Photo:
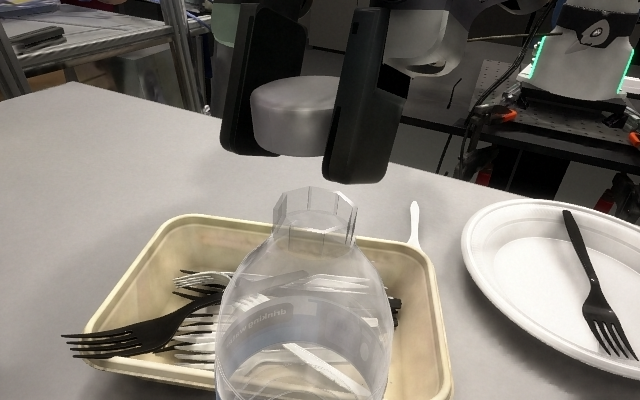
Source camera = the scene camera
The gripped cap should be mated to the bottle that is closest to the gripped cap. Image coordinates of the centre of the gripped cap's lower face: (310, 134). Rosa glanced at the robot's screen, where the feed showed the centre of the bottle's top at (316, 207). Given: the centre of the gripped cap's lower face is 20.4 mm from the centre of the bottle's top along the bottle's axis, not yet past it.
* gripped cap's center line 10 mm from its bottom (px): (309, 98)
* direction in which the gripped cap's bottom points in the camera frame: [0.03, 0.86, 0.52]
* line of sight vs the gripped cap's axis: 68°
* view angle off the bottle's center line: 57°
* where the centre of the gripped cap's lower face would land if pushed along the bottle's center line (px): (305, 199)
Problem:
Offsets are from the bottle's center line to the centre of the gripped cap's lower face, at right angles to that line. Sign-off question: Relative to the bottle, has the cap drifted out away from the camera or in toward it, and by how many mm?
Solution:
Out away from the camera, 3.8 mm
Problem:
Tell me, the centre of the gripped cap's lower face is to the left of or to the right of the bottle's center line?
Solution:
left
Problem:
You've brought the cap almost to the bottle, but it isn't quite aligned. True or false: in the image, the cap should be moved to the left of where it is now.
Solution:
False
